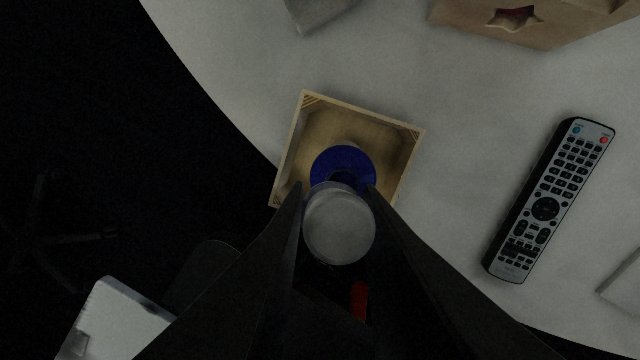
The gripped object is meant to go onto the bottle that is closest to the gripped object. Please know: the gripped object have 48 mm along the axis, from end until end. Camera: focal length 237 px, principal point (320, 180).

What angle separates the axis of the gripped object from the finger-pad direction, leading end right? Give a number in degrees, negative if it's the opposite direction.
-1
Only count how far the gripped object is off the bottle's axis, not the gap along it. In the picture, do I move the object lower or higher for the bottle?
Move it higher in the picture.
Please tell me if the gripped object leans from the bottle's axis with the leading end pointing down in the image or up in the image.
Down
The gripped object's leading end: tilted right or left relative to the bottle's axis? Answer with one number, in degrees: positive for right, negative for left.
-7
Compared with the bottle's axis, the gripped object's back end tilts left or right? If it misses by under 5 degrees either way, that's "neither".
Right
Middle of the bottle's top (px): (342, 186)
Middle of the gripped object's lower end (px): (329, 210)
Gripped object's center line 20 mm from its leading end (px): (333, 216)
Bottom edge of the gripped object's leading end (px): (330, 239)
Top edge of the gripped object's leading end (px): (329, 181)
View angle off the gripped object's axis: 8 degrees
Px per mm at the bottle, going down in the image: 1.5
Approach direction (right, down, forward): [0.10, -0.19, 0.98]
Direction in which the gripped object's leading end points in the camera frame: [-0.03, 0.01, 1.00]
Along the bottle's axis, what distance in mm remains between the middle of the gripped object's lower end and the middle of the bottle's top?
Hard to tell from nearly end-on: about 23 to 40 mm. A side view would help.
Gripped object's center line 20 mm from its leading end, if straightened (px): (326, 225)
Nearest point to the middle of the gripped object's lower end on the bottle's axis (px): (341, 202)
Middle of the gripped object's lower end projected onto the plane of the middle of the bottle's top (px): (333, 192)
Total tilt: 14 degrees
